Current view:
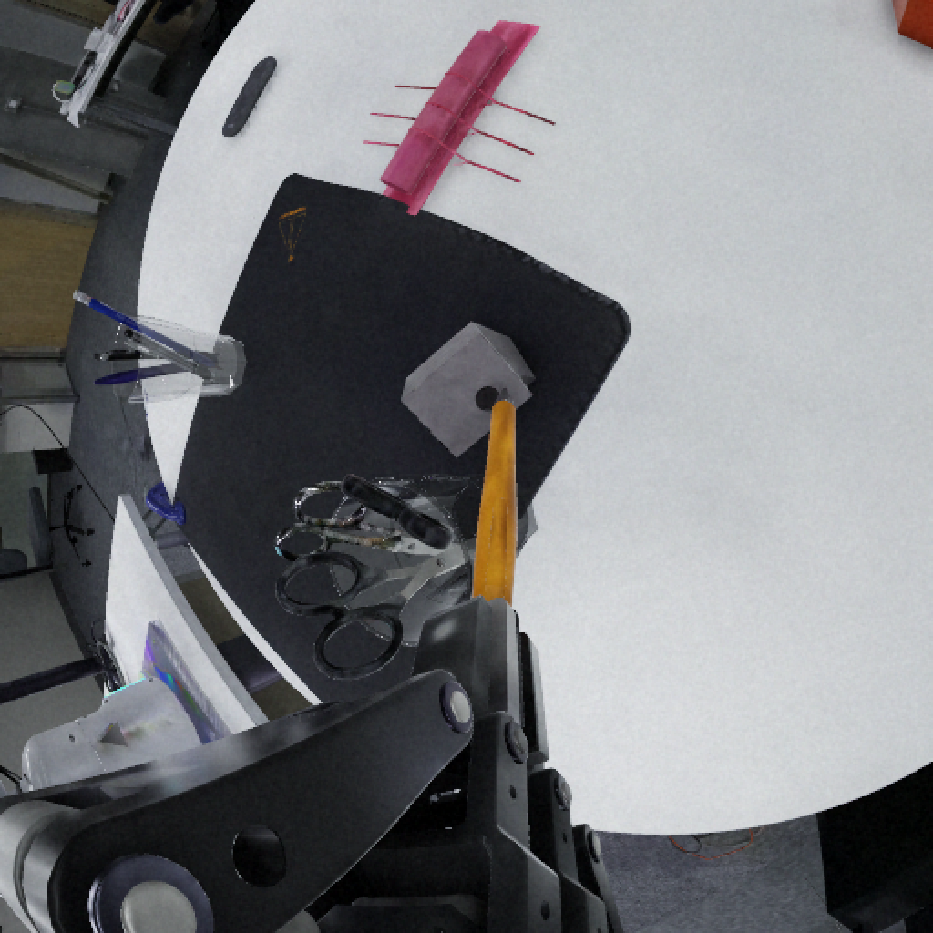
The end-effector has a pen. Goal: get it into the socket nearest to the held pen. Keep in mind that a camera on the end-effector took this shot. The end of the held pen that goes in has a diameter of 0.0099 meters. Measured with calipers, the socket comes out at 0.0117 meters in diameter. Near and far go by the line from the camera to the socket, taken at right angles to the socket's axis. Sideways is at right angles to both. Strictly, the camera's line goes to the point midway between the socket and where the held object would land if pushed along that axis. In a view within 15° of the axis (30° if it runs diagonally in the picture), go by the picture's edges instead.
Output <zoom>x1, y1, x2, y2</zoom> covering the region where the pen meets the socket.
<zoom>380, 280, 570, 470</zoom>
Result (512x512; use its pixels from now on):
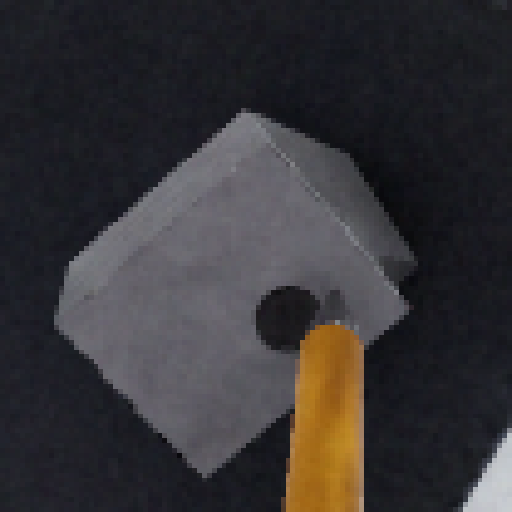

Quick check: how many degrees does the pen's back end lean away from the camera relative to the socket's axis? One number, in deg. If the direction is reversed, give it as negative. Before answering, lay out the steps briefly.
Leading end at (334, 295)
50 mm back along its center line: (325, 471)
If it were straight, that would be at (389, 389)
The difference has a component of 52.2 px away from the camera
At about 6.92 px/mm, that's 52.2 / 6.92 = 7.5 mm
Its back end leans asin(7.5 / 50) = 9° that way, so its leading end points towards the camera
Answer: 9

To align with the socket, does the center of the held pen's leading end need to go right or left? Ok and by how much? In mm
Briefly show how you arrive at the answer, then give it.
Leading end at (334, 295), socket at (289, 319)
Gap along the axis ≈ 0.4 mm
Pushed straight in, it lands at (334, 294)
Its miss has a component of 51.8 px right
Scale that way ≈ 5.91 px/mm
Offset = 51.8 / 5.91 = 8.8 mm
Answer: Left, 8.8 mm

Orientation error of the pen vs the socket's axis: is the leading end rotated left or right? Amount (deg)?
Right, 14 degrees
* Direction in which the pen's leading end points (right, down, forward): [0.09, -0.61, 0.78]
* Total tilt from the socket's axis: 17 degrees
